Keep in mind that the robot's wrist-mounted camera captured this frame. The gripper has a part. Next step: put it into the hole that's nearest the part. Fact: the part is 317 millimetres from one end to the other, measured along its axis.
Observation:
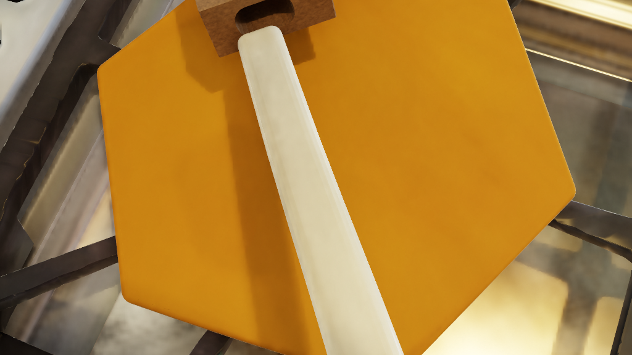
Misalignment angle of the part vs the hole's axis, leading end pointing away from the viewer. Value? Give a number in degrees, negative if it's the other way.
10
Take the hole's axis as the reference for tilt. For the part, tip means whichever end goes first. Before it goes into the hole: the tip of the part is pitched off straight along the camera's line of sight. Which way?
Away from the lens
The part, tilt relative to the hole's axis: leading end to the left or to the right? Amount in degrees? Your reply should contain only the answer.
0°
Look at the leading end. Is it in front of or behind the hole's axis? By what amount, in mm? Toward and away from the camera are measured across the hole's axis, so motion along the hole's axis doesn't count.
2.0 mm behind
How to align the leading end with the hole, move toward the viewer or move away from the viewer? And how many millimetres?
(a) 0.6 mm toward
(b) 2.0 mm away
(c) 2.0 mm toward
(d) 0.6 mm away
c
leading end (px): [258, 36]
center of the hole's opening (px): [265, 16]
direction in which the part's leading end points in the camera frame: [-0.23, -0.68, 0.69]
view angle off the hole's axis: 43°
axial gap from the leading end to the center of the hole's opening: 5.5 mm
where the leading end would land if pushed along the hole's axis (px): [254, 25]
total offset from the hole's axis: 4.6 mm
